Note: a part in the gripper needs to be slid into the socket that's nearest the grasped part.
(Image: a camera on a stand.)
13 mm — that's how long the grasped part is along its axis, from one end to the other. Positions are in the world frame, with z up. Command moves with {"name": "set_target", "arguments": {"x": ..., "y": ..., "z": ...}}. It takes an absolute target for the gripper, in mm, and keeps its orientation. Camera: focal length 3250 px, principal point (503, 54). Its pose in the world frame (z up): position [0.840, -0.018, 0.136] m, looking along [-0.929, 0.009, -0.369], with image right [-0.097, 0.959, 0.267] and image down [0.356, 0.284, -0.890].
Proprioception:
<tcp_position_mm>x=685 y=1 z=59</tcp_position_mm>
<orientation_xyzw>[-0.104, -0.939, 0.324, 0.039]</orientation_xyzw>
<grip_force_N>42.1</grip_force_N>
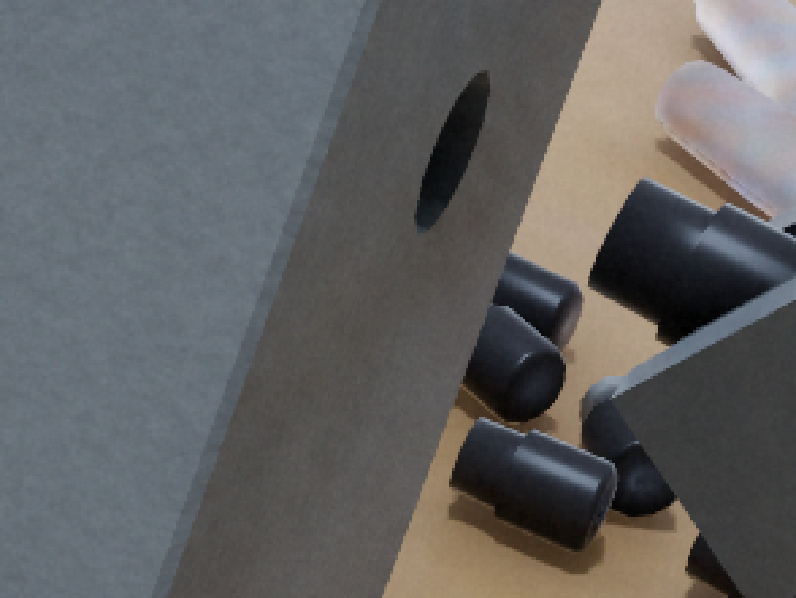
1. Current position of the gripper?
x=685 y=1 z=59
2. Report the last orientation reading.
[-0.104, -0.939, 0.324, 0.039]
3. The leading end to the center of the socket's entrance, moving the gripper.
{"name": "set_target", "arguments": {"x": 682, "y": -8, "z": 59}}
